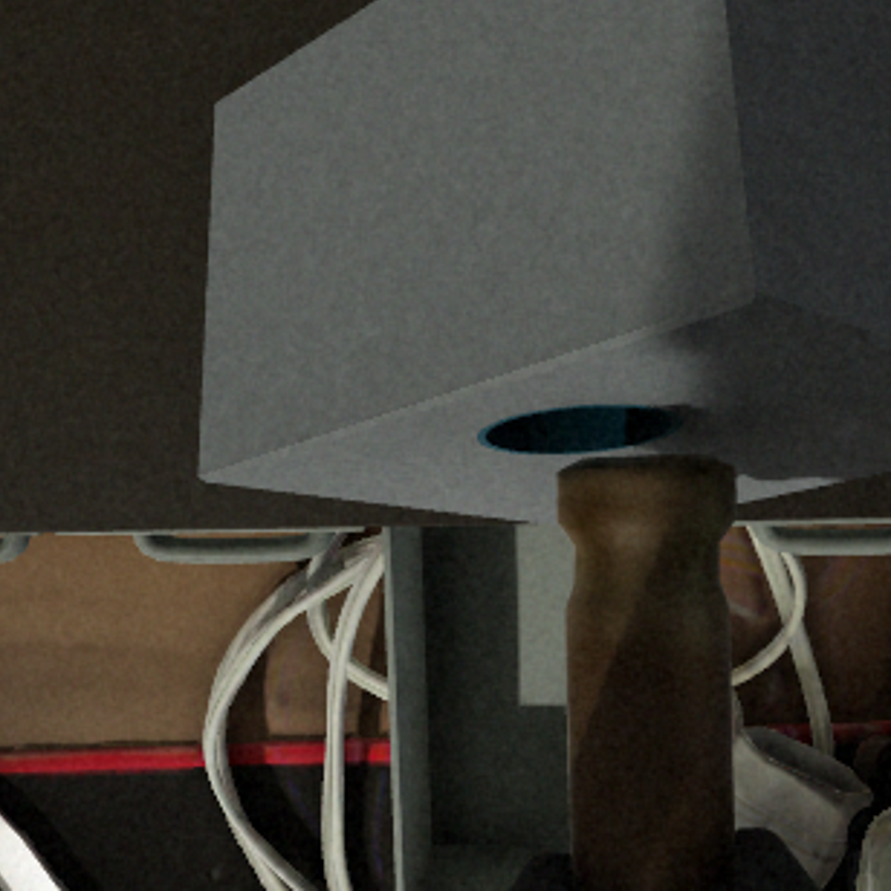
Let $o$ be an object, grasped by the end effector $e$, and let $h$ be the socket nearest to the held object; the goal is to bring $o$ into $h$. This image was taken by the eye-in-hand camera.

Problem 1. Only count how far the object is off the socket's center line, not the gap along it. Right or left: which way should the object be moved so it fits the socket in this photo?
left
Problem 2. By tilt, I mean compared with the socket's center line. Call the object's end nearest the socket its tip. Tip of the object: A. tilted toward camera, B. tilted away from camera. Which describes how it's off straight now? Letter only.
A
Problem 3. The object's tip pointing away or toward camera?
toward
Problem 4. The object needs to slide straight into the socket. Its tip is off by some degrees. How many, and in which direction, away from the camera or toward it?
10.8 degrees, toward the camera.
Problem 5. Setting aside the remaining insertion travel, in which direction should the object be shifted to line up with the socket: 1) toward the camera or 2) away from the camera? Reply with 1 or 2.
2
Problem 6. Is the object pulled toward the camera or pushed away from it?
pulled
